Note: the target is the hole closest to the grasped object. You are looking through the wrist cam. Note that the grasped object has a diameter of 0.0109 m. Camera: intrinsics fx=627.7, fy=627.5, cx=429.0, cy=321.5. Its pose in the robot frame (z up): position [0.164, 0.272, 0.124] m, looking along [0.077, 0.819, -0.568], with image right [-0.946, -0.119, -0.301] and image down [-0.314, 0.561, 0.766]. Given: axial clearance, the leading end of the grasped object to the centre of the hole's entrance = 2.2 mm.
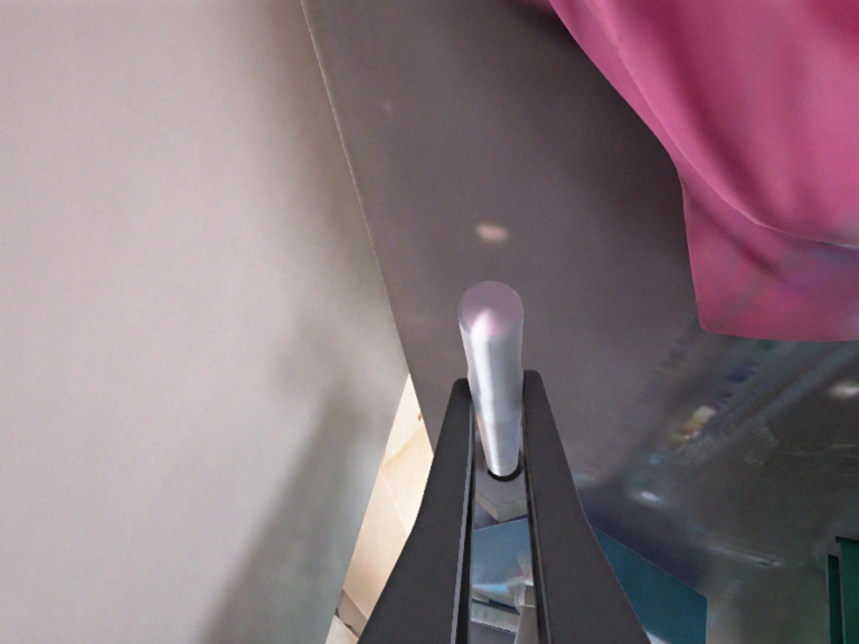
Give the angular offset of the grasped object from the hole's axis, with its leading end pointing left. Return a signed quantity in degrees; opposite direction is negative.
1
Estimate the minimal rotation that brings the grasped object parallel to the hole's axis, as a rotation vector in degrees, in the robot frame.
[4, 2, 3]
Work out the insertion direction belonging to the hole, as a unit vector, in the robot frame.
[-0.21, 0.96, -0.20]
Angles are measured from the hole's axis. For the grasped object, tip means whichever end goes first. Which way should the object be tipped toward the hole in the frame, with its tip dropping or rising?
dropping
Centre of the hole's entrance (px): [504, 461]
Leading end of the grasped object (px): [502, 460]
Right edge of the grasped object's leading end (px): [518, 459]
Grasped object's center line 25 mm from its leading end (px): [501, 447]
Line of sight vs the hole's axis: 14°
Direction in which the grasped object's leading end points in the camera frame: [0.12, 0.36, 0.92]
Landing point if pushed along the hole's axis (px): [502, 462]
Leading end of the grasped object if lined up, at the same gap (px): [503, 460]
